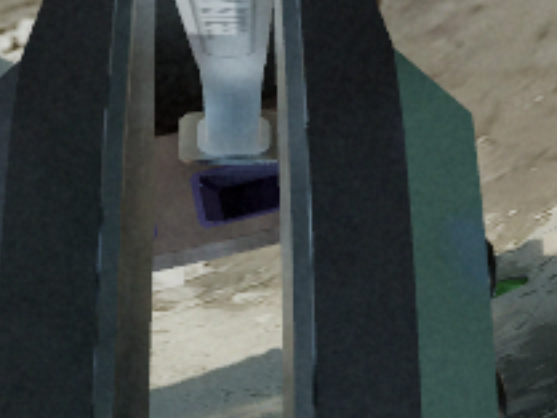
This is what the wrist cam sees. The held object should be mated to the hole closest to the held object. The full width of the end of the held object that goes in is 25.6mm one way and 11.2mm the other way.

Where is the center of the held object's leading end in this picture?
(234, 142)
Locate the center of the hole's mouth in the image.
(252, 187)
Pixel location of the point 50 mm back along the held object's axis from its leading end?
(232, 122)
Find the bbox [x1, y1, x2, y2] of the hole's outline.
[196, 149, 310, 224]
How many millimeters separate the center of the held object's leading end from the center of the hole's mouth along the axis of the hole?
Can't tell exactly when looking along the axis: about 11 to 37 mm. A look from the side would settle it.
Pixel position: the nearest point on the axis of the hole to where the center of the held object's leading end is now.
(239, 177)
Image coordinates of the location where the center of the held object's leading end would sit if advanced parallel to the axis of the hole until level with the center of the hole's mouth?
(247, 156)
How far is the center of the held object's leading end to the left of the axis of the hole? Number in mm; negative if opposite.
1.1
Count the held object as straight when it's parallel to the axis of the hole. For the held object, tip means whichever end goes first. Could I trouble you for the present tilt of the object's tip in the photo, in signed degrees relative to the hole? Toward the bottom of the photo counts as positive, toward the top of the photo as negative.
-6°
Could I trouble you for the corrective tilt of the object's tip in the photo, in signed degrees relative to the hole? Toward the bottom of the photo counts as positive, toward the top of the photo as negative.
+6°
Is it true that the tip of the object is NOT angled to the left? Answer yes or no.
no
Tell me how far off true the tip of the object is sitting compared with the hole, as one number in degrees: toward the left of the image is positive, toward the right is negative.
9°
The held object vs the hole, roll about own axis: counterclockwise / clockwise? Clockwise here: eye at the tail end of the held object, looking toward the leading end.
clockwise
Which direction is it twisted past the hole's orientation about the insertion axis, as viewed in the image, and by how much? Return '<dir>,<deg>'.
clockwise,13
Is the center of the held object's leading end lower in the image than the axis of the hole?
no
